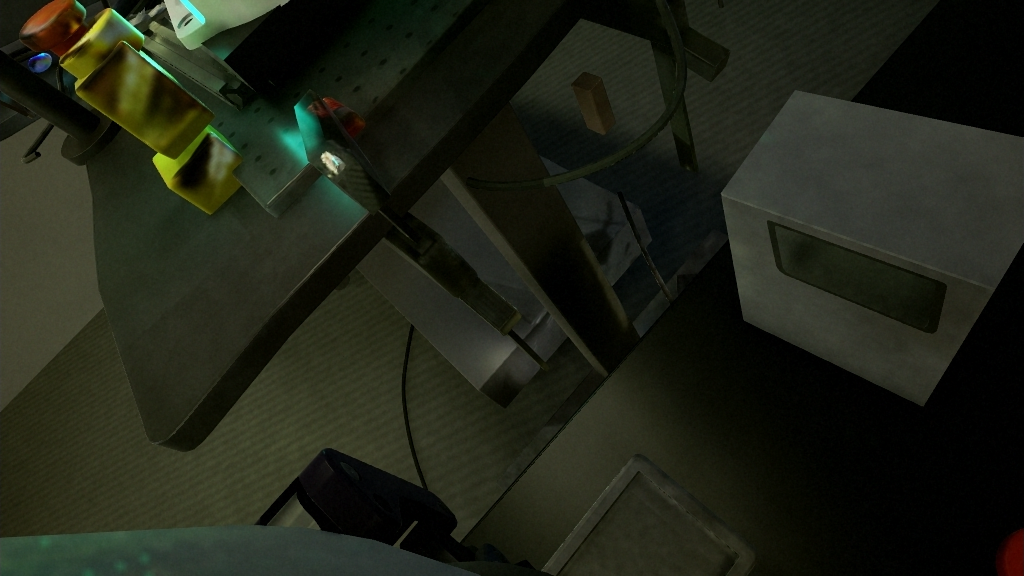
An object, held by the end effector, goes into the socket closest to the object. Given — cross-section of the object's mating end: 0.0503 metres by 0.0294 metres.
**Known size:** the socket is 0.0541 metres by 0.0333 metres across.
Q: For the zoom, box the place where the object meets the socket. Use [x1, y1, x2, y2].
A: [494, 46, 1024, 576]
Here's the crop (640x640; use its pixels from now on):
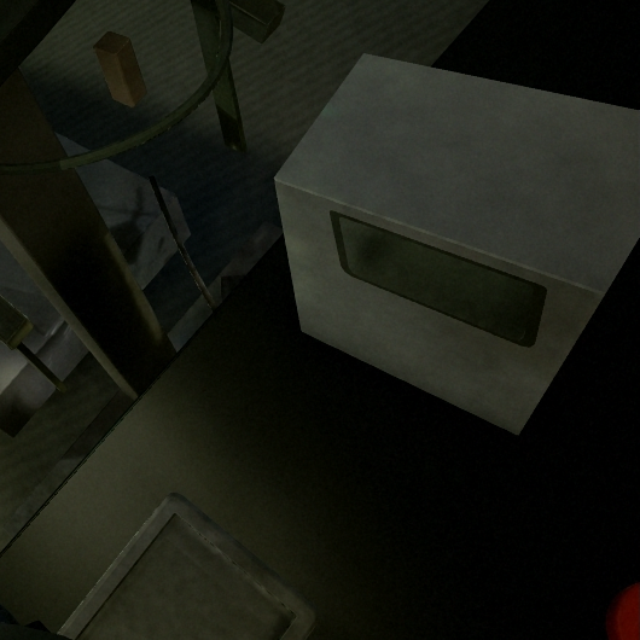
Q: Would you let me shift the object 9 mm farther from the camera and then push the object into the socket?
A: No. That move goes the wrong way. Tilt the object's rear end 4 degrees right, pivoting on its leading end. Twist it 14 degrees counterclockwise, as seen from its rear end. Move the object 9 mm closer to the camera. Then slide it straight in.
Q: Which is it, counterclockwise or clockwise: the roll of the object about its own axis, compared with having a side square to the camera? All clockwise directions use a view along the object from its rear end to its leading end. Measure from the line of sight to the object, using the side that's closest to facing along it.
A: clockwise
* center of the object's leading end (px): (245, 548)
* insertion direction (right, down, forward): [0.60, -0.78, 0.15]
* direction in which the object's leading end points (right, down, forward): [0.64, -0.76, 0.11]
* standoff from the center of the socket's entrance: 96 mm
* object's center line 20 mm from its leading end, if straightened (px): (206, 608)
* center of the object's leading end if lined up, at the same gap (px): (250, 550)
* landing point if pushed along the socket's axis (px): (417, 287)
